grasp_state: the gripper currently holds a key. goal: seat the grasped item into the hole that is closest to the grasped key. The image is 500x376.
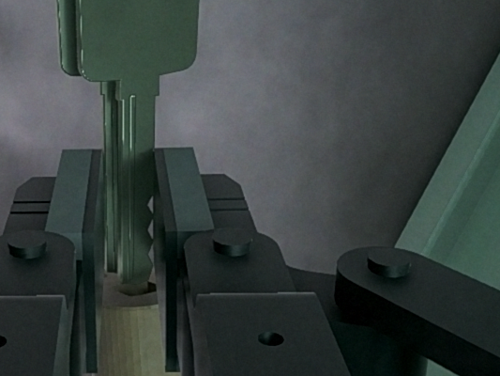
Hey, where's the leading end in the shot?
(127,277)
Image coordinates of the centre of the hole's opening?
(137,288)
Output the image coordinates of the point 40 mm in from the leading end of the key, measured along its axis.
(126,71)
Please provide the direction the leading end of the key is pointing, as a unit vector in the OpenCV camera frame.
[0.01, 0.89, 0.45]
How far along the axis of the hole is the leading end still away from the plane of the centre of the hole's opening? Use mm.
2.1 mm
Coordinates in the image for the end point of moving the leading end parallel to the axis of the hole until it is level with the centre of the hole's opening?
(127,288)
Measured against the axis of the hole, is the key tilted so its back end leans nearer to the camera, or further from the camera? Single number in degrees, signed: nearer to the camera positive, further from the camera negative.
14.5
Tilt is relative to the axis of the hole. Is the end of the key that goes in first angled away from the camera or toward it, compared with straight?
away
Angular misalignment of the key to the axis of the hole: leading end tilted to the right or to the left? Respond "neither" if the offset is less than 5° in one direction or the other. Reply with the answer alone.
neither
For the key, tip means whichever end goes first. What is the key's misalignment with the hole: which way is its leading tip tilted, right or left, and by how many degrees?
Left, 3.7 degrees
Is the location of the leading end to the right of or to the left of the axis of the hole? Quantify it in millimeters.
left, 1.8 mm
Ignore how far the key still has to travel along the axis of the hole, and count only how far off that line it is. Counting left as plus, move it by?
-1.8 mm
